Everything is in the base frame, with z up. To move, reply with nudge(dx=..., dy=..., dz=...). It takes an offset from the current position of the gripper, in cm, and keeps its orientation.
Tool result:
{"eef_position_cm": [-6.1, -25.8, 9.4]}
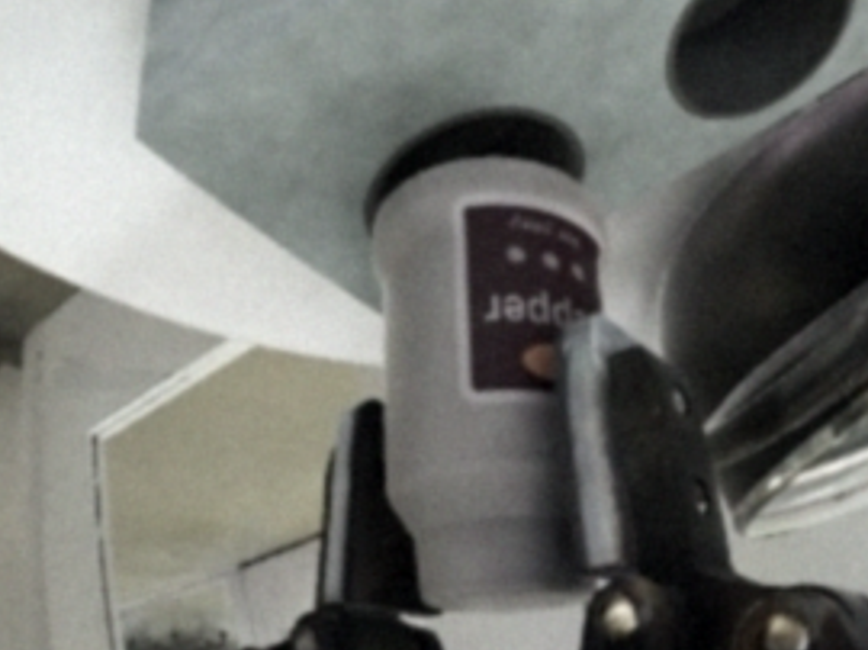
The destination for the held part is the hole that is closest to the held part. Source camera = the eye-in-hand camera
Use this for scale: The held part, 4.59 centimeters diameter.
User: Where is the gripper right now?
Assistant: [-6.1, -25.8, 9.4]
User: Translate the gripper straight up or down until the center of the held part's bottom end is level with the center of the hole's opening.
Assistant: nudge(dx=0.0, dy=0.0, dz=-1.6)
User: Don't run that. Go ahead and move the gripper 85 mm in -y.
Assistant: nudge(dx=0.0, dy=-8.5, dz=0.0)
